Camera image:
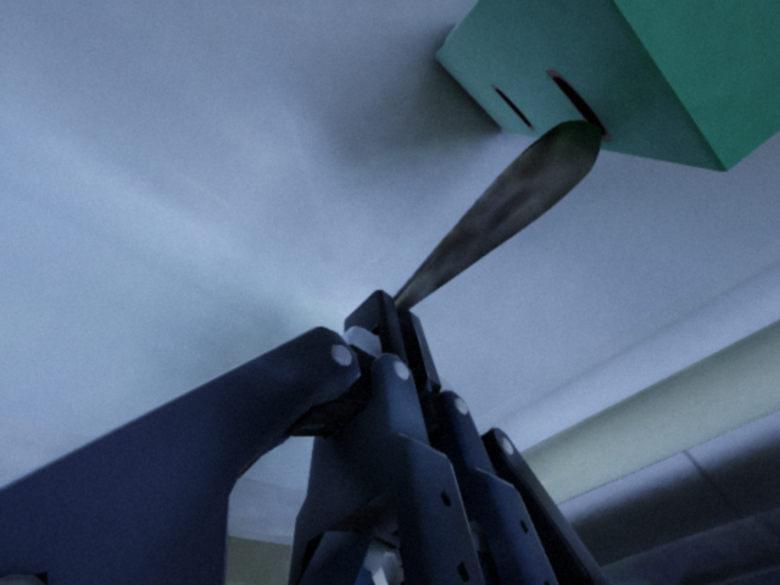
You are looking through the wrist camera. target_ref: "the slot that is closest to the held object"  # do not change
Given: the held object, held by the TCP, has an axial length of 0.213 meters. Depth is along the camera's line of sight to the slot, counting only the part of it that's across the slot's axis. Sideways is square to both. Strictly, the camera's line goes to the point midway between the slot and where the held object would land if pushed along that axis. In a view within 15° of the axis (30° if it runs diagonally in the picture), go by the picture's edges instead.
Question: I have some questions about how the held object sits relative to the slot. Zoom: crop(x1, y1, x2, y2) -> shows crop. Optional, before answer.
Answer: crop(390, 0, 730, 340)
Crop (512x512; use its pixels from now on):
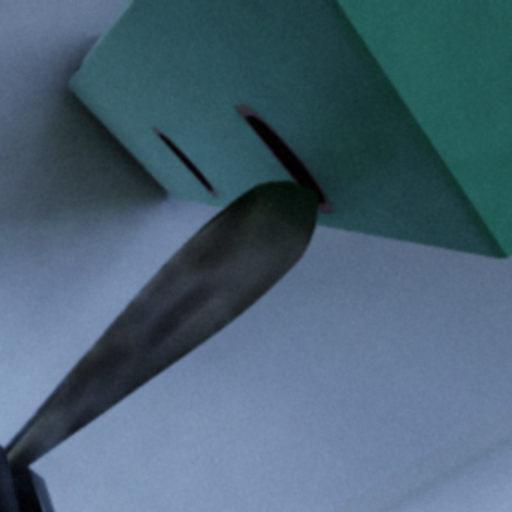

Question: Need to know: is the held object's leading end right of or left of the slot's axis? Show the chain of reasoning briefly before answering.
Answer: Leading end at (313, 193), slot at (289, 161)
Gap along the axis ≈ 2.1 mm
Pushed straight in, it lands at (323, 184)
Its miss has a component of 39.8 px right
Scale that way ≈ 4.98 px/mm
Offset = 39.8 / 4.98 = 8.0 mm
Final answer: right

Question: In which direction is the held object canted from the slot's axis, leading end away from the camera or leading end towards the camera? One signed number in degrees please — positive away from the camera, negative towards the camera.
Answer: 6

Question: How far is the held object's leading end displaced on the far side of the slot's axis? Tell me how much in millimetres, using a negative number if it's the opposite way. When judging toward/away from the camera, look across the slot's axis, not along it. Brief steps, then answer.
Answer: Leading end at (313, 193), slot at (289, 161)
Gap along the axis ≈ 2.1 mm
Pushed straight in, it lands at (323, 184)
Its miss has a component of 4.3 px towards the camera
Scale that way ≈ 1.98 px/mm
Offset = 4.3 / 1.98 = 2.2 mm
Final answer: -2.2

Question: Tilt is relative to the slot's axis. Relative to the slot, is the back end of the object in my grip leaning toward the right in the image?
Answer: No

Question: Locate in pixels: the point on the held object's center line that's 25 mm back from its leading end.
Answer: (208, 285)

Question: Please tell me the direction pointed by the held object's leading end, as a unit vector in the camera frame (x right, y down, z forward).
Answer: [0.71, -0.64, -0.30]

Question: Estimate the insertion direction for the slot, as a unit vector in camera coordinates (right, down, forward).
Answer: [0.62, -0.67, -0.40]

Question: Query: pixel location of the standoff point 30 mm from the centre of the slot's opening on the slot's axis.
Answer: (176, 280)

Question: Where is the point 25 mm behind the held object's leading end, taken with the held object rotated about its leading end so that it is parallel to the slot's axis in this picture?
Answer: (213, 293)

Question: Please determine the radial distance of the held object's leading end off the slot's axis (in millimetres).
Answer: 8.3
